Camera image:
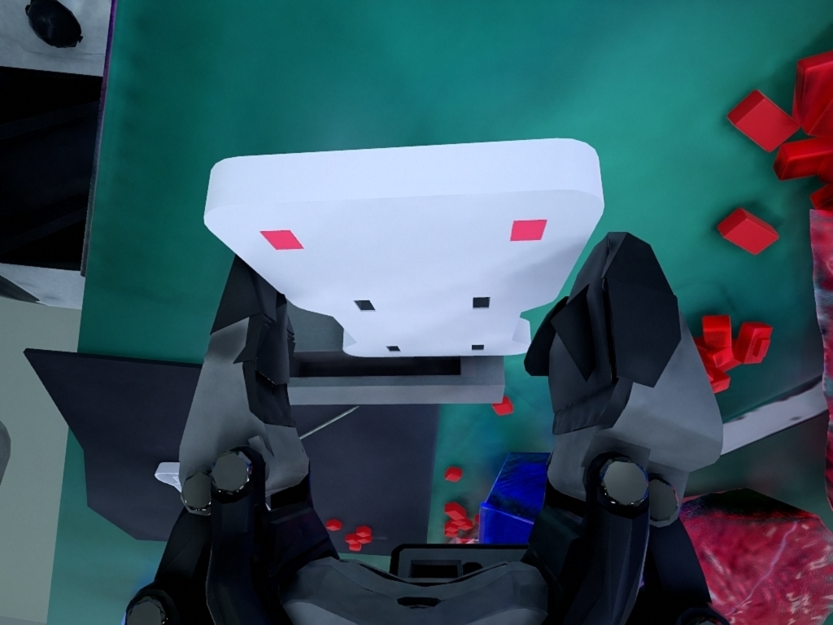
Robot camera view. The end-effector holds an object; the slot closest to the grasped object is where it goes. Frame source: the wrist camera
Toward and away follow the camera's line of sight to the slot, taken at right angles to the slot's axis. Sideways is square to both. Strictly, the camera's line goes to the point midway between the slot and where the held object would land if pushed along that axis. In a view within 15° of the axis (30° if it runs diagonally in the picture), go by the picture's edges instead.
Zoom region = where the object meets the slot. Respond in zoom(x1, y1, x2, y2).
zoom(210, 20, 690, 500)
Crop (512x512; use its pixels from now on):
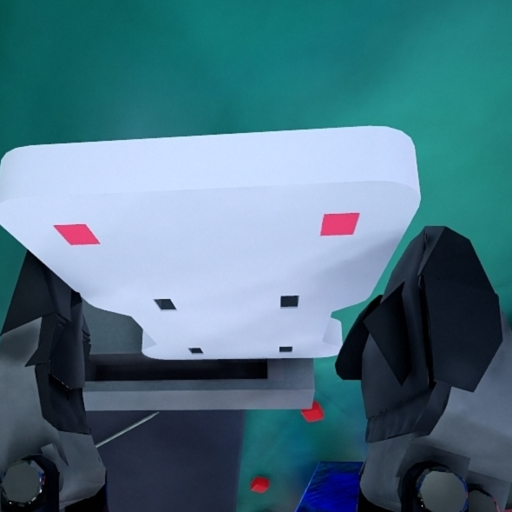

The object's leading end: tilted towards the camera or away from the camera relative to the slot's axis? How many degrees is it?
6° away

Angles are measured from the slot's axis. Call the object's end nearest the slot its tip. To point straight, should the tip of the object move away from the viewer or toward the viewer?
toward

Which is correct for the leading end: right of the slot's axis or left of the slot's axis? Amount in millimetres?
27.7 mm right

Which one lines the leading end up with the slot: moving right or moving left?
Left
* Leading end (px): (242, 346)
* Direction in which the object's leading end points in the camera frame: [0.10, 0.29, 0.95]
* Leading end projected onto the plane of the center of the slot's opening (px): (243, 348)
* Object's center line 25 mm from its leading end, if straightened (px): (236, 322)
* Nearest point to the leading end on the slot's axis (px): (171, 364)
